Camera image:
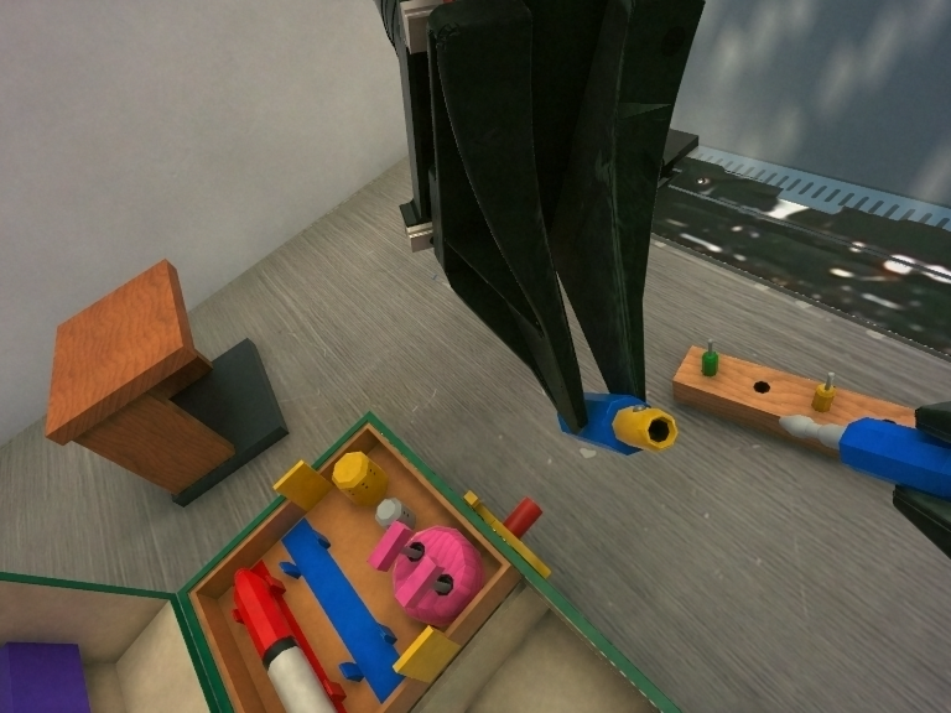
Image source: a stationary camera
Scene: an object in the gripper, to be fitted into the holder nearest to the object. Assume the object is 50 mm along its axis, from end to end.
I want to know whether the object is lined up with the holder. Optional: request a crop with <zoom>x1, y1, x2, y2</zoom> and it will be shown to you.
<zoom>600, 250, 950, 600</zoom>
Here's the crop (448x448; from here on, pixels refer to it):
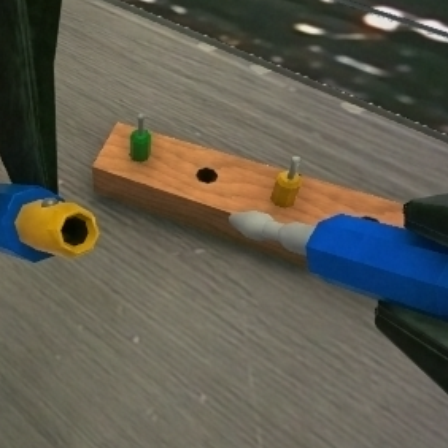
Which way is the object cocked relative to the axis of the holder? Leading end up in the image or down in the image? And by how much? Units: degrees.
8° up
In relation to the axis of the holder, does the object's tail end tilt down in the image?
Yes
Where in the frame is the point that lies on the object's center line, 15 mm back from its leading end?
(318, 243)
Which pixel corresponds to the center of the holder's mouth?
(77, 232)
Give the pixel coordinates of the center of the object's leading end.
(231, 218)
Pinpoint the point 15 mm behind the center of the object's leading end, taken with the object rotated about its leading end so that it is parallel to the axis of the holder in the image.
(316, 229)
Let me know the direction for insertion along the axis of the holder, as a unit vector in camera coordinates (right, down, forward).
[-0.20, 0.03, 0.98]
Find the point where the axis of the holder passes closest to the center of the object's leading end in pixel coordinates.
(193, 256)
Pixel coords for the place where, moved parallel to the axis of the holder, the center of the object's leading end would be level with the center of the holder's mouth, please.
(108, 203)
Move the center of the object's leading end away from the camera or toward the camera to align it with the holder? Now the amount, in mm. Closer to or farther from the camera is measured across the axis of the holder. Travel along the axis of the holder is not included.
6.2 mm toward
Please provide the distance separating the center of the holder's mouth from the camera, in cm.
14.6 cm
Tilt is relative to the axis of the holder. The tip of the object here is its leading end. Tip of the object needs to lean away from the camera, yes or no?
Yes
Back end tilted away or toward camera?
away
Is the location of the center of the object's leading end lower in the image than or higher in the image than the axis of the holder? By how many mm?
7.1 mm higher
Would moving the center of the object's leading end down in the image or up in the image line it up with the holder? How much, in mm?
7.1 mm down
